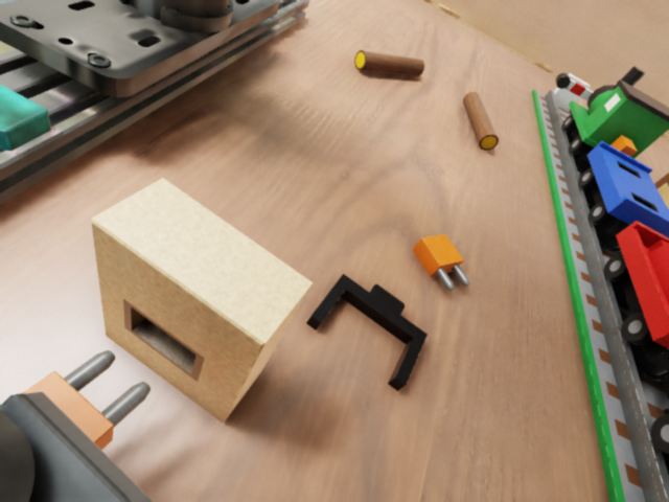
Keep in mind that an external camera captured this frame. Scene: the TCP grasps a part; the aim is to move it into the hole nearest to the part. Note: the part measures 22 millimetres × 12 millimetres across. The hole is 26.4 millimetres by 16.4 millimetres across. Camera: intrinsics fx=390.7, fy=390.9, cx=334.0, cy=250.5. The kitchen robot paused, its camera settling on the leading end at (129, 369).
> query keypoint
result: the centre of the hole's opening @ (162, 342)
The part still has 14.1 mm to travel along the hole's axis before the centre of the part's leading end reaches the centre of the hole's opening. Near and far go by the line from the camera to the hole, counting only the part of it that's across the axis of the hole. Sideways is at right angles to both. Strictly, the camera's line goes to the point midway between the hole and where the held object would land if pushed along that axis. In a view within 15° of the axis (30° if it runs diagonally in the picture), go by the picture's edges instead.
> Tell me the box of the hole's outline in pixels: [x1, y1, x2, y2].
[130, 306, 196, 374]
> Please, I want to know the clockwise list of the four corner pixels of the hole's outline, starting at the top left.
(130, 306), (196, 354), (191, 374), (131, 330)
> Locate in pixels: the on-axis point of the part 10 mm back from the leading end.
(98, 394)
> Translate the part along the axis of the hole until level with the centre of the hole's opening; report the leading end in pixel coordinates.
(164, 336)
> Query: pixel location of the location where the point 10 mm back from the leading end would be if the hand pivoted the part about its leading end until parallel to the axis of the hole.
(100, 397)
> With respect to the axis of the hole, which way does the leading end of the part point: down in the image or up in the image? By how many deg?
5° down
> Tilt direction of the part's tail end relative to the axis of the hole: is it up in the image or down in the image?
up
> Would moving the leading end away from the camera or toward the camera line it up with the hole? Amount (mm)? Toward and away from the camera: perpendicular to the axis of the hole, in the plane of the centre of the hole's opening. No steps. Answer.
5.5 mm away
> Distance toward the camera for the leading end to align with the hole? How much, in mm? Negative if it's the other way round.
-5.5
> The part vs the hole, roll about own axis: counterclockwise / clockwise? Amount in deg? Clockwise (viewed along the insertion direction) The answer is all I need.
1° clockwise
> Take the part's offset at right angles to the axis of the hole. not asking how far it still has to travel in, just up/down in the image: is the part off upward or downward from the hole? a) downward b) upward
b
